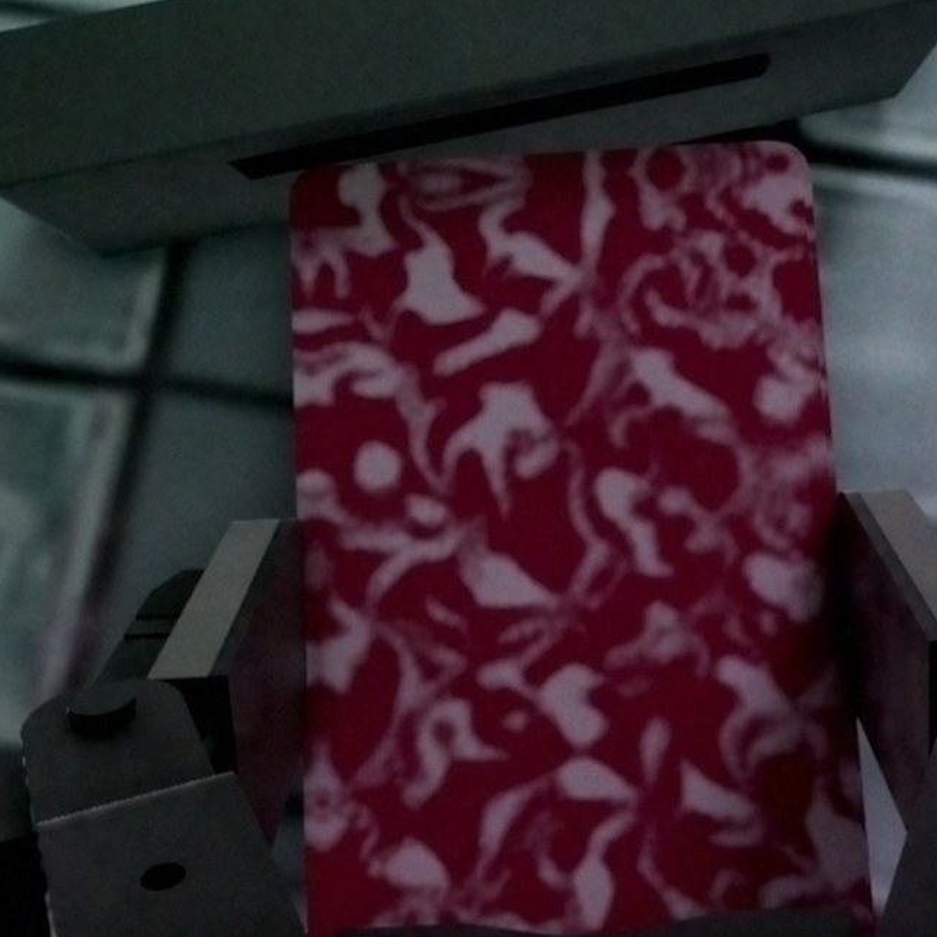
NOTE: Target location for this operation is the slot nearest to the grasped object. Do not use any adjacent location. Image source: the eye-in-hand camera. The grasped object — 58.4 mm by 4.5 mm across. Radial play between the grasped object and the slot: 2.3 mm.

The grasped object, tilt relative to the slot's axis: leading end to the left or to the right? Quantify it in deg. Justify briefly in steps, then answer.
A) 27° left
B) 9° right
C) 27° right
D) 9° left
Leading end at (549, 156)
50 mm back along its center line: (572, 608)
If it were straight, that would be at (644, 599)
The difference has a component of 71.5 px to the left
At about 9.33 px/mm, that's 71.5 / 9.33 = 7.7 mm
Its rear end leans asin(7.7 / 50) = 9° that way, so its leading end points to the right
Answer: B

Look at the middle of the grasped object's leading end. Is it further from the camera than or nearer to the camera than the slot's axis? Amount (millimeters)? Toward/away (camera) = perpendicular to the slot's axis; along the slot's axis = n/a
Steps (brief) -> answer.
Leading end at (549, 156), slot at (504, 117)
Gap along the axis ≈ 6.1 mm
Pushed straight in, it lands at (538, 106)
Its miss has a component of 3.9 px nearer to the camera
Scale that way ≈ 2.52 px/mm
Offset = 3.9 / 2.52 = 1.5 mm
Answer: 1.5 mm nearer

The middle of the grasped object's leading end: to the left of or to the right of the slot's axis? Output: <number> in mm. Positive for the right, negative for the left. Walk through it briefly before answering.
Leading end at (549, 156), slot at (504, 117)
Gap along the axis ≈ 6.1 mm
Pushed straight in, it lands at (538, 106)
Its miss has a component of 35.8 px to the right
Scale that way ≈ 8.71 px/mm
Offset = 35.8 / 8.71 = 4.1 mm
Answer: 4.1

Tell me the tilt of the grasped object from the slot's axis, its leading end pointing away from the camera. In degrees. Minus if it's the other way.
0

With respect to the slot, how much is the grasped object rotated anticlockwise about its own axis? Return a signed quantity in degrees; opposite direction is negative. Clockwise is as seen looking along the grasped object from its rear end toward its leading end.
0
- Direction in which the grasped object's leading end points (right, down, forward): [-0.05, -0.98, 0.18]
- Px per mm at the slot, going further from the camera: 2.5
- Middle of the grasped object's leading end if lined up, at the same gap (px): (514, 167)
